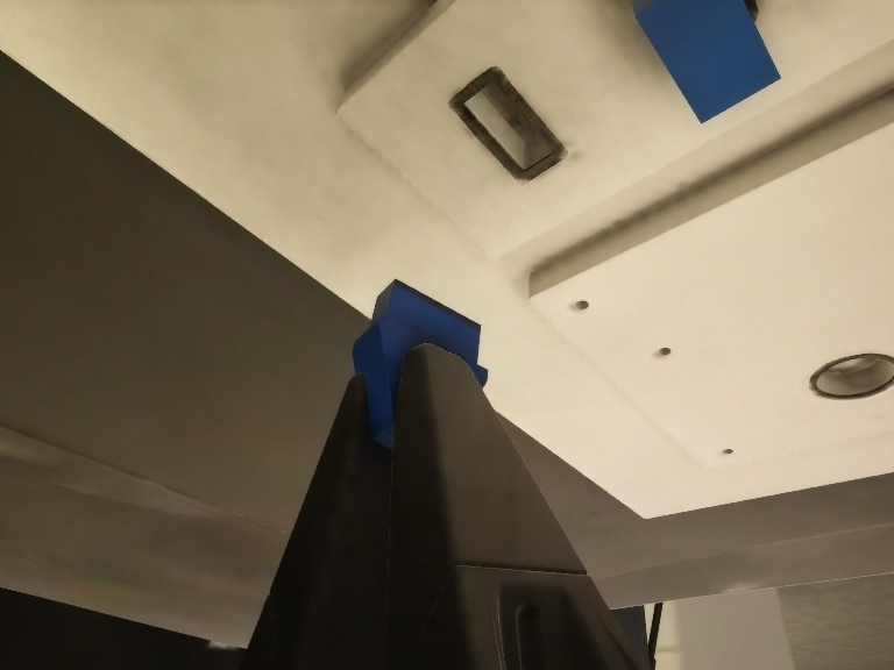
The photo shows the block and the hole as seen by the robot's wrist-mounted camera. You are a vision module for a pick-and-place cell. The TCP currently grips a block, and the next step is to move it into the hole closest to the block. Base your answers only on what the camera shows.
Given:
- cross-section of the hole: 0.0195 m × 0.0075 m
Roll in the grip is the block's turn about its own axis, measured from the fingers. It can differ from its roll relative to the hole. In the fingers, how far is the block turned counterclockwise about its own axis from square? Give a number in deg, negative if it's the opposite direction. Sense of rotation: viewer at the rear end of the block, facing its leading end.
13
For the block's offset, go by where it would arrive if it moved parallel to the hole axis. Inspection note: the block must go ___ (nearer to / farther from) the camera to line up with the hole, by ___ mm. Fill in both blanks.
Nearer to, 16.0 mm
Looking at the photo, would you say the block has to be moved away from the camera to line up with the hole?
No
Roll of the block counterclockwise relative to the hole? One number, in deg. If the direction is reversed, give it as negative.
12
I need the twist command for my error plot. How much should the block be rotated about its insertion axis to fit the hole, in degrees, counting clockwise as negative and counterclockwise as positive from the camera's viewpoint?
-12°
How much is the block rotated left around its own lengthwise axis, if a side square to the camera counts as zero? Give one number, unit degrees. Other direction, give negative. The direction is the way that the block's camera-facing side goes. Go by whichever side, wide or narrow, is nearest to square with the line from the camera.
-28
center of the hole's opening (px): (509, 129)
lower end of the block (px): (429, 311)
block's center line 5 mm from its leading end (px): (426, 333)
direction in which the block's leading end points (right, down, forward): [0.11, -0.79, 0.61]
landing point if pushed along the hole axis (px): (451, 189)
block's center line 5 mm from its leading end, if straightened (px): (426, 332)
